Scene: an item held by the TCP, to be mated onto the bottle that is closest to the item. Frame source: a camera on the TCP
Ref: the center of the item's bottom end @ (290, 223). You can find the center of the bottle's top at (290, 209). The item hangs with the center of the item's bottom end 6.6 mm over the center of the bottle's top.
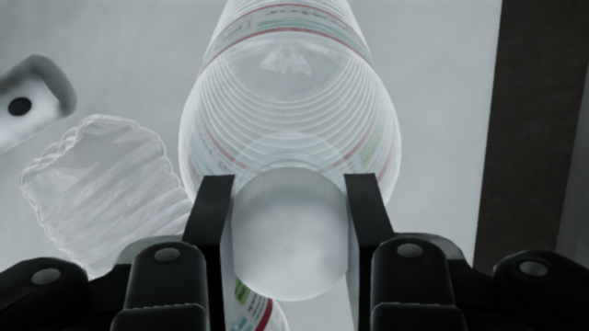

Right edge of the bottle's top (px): (351, 207)
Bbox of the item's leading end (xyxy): [228, 166, 351, 276]
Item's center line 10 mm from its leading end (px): (290, 245)
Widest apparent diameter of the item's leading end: 123 px
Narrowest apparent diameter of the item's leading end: 110 px
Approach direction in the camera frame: [-0.02, -0.41, 0.91]
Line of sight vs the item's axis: 27°
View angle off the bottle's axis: 28°
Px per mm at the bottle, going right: 4.3
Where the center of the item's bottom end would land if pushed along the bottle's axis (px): (290, 209)
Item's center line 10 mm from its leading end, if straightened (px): (291, 246)
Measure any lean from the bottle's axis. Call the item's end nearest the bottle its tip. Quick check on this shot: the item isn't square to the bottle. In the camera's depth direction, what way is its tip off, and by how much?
Away from the camera, 2°
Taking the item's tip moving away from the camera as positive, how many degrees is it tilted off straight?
2°
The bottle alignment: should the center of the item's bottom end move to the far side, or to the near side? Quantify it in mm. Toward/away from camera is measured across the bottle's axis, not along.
0 mm
